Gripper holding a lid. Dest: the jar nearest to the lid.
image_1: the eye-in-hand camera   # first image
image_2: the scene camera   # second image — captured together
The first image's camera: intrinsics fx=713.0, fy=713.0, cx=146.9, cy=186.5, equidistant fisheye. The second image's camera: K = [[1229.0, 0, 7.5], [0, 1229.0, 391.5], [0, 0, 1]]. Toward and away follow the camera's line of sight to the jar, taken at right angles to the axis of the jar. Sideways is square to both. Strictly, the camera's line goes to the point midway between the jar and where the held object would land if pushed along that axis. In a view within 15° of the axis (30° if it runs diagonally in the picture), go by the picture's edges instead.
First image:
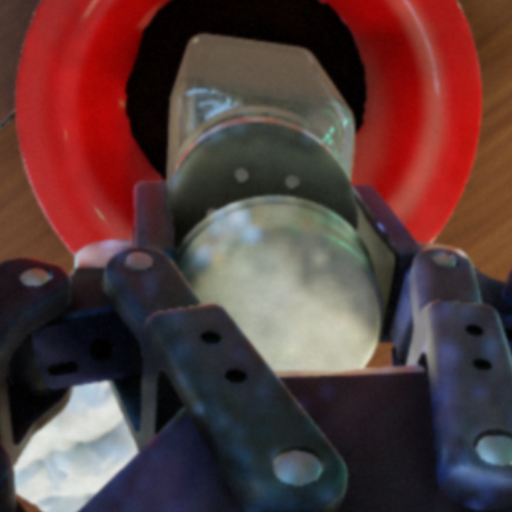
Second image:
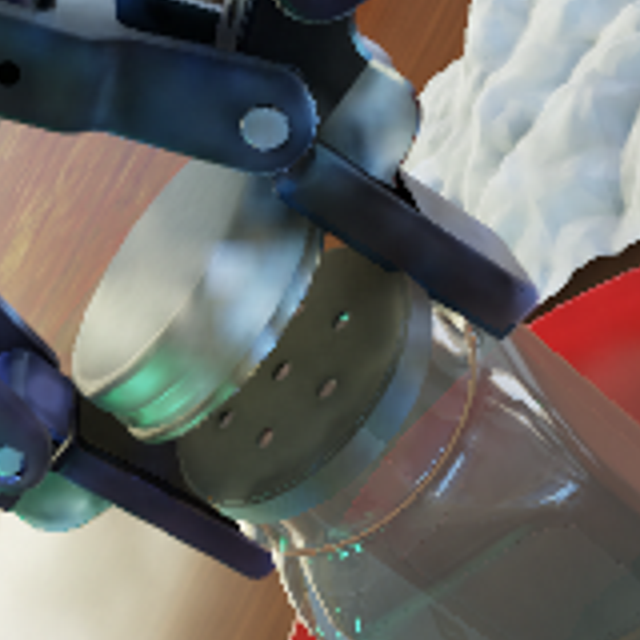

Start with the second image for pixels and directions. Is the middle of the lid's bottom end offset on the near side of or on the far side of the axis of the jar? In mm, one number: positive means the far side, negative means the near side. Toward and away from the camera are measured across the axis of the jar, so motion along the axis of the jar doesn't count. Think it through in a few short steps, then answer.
The second image: leading end at (222,308), jar at (280,368)
The first image: leading end at (272,295), jar at (262,222)
Let g be the gap along the axis, d the offset away from the second image's camera, and s the offset downward in the second image
s ≈ -2.2 mm
In the second image it looks 11.6 mm out along the axis: 0.87 g + 0.5 d = 11.6
In the first image it looks 15.6 mm out along the axis: 0.37 g + 0.93 d - 0.08 s = 15.6
Solving: g = 4.9 mm, d = 14.6 mm
Answer: 14.6
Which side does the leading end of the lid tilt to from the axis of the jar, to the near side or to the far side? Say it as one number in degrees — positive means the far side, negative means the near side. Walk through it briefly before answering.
Leading end at (222,308)
10 mm back along its center line: (165,272)
If it were straight, that would be at (170,271)
The difference has a component of 3.5 px to the far side
At about 2.83 px/mm, that's 3.5 / 2.83 = 1.2 mm
Its tail end leans asin(1.2 / 10) = 7° that way, so its leading end points to the near side
Answer: -7
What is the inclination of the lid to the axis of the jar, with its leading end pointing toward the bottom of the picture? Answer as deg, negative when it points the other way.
-3
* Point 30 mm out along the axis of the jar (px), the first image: (275,286)
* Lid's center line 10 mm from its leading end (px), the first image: (280,322)
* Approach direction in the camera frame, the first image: [0.08, -0.31, 0.95]
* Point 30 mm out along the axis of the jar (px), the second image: (107,247)
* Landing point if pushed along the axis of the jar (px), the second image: (247,326)
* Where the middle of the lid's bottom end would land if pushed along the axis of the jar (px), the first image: (271,285)
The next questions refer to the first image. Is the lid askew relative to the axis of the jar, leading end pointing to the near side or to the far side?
Near side
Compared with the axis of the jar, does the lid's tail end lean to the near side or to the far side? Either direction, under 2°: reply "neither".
Far side
